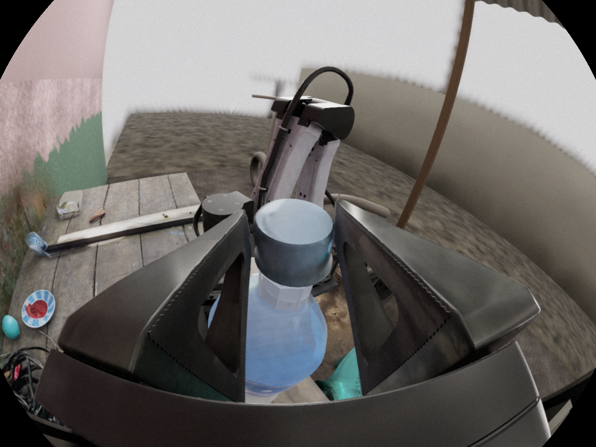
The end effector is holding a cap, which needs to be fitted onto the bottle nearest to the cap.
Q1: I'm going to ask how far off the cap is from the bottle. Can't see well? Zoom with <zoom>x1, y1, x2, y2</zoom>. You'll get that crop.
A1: <zoom>210, 200, 370, 360</zoom>
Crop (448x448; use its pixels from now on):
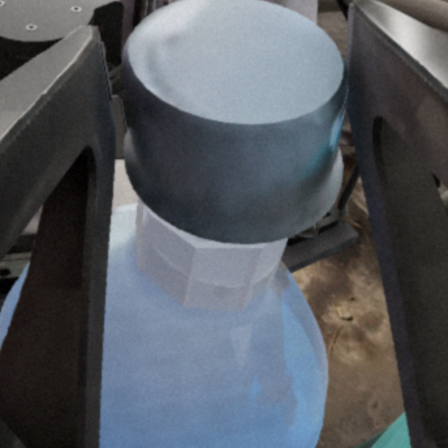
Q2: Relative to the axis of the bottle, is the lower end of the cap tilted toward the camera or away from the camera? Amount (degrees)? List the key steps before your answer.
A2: Lower end at (233, 158)
20 mm back along its center line: (244, 55)
If it were straight, that would be at (260, 50)
The difference has a component of 7.6 px toward the camera
At about 3.78 px/mm, that's 7.6 / 3.78 = 2.0 mm
Its upper end leans asin(2.0 / 20) = 6° that way, so its lower end points away from the camera
Final answer: Away, 6°
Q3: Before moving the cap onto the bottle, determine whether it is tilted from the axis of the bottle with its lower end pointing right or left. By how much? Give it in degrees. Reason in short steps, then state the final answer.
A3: Lower end at (233, 158)
20 mm back along its center line: (244, 55)
If it were straight, that would be at (260, 50)
The difference has a component of 13.7 px left
At about 7.33 px/mm, that's 13.7 / 7.33 = 1.9 mm
Its upper end leans asin(1.9 / 20) = 5° that way, so its lower end points right
Final answer: Right, 5°
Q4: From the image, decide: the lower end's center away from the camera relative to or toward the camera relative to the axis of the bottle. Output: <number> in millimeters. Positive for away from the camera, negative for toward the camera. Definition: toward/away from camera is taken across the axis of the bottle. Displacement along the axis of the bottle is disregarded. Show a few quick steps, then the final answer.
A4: Lower end at (233, 158), bottle at (220, 189)
Gap along the axis ≈ 12.7 mm
Pushed straight on, it lands at (219, 213)
Its miss has a component of 24.4 px toward the camera
Scale that way ≈ 4.07 px/mm
Offset = 24.4 / 4.07 = 6.0 mm
Final answer: -6.0
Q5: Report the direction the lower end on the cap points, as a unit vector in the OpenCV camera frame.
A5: [-0.09, 0.79, 0.61]
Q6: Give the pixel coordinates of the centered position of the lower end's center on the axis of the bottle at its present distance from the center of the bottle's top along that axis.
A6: (234, 133)
